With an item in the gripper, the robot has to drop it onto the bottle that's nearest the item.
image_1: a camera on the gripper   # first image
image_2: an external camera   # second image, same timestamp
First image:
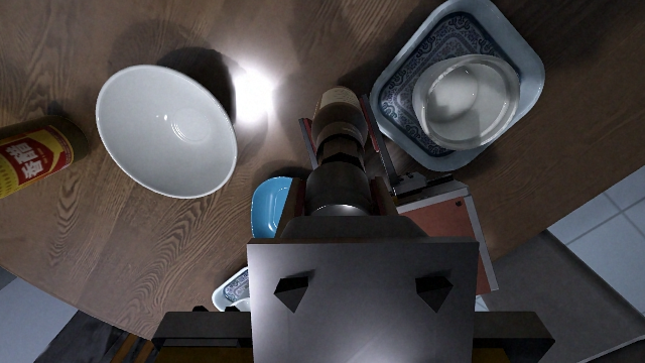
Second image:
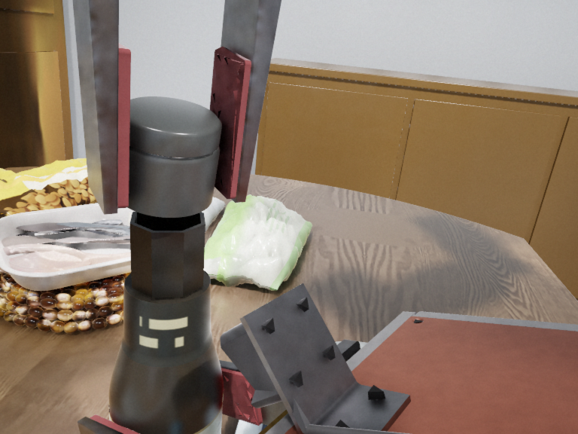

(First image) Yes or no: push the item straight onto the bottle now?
No. Tilt the item's tail end 10.7 degrees nearer to the camera, pivoting on its leading end. Move the item 2.2 mm to the right and 1.9 mm nearer to the camera. Then push it straight on.
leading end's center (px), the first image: (337, 187)
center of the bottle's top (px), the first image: (341, 174)
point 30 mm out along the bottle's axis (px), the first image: (342, 205)
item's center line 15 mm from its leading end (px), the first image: (338, 208)
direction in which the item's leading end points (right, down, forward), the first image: [0.01, -0.63, 0.78]
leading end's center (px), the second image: (164, 192)
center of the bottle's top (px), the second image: (168, 217)
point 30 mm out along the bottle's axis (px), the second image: (168, 129)
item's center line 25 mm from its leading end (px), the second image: (171, 118)
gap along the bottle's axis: 10.0 mm
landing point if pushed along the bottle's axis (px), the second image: (164, 220)
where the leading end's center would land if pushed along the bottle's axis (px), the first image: (337, 177)
